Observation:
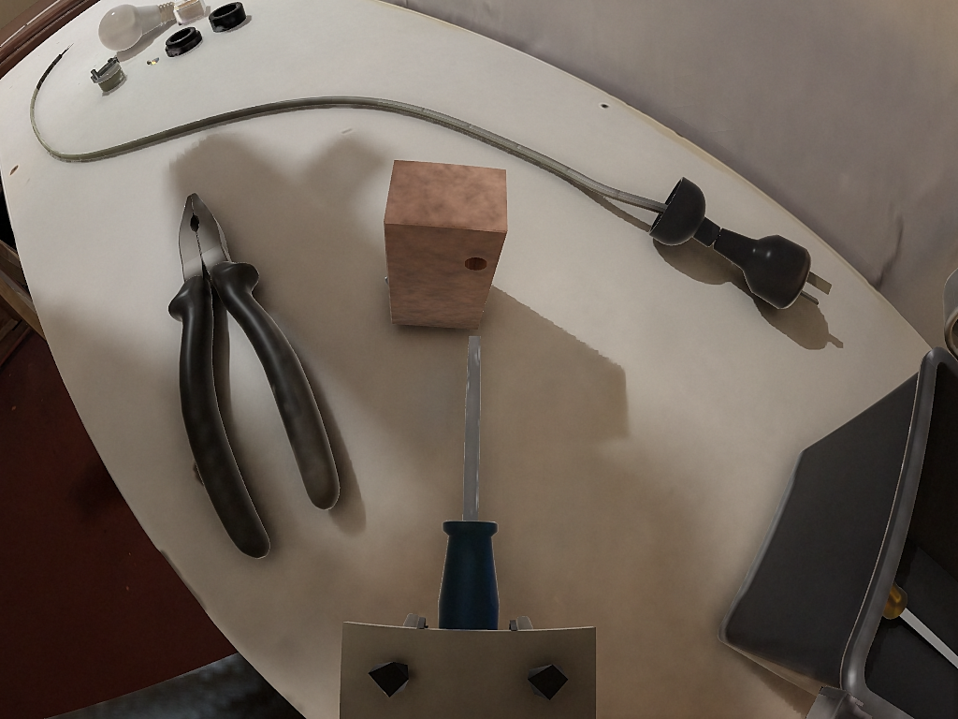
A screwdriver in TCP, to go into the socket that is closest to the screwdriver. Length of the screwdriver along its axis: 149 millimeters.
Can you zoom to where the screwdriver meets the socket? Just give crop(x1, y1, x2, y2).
crop(390, 210, 590, 410)
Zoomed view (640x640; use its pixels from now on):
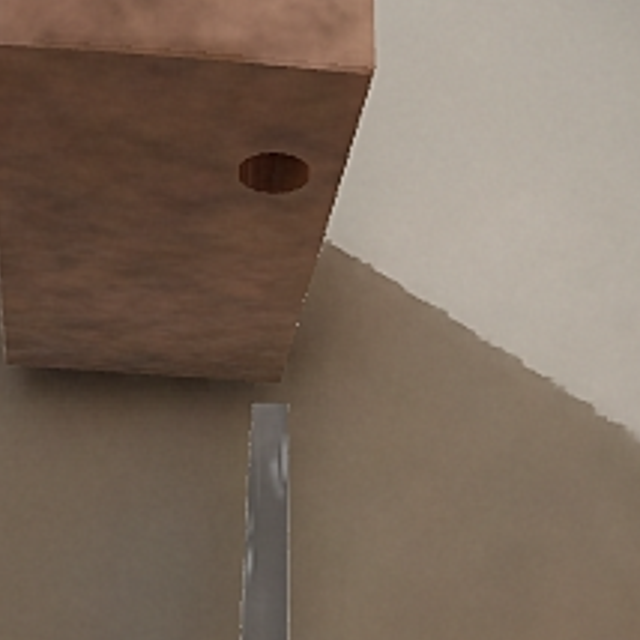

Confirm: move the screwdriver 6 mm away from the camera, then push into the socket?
Not yet. That move goes the wrong way. Move the screwdriver 6 mm toward the camera. Then guide it straight in.

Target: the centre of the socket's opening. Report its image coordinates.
x=274, y=173

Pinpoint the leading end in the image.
x=270, y=404

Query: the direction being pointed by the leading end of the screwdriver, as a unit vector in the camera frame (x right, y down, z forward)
[0.02, -0.93, 0.36]

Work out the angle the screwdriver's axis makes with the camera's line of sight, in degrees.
66°

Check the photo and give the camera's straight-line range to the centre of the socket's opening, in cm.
17.8 cm

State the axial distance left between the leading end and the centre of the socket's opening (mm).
27 mm

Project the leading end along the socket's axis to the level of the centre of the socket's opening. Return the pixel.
x=274, y=200

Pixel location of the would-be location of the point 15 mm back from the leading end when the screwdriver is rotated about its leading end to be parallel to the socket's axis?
x=267, y=528
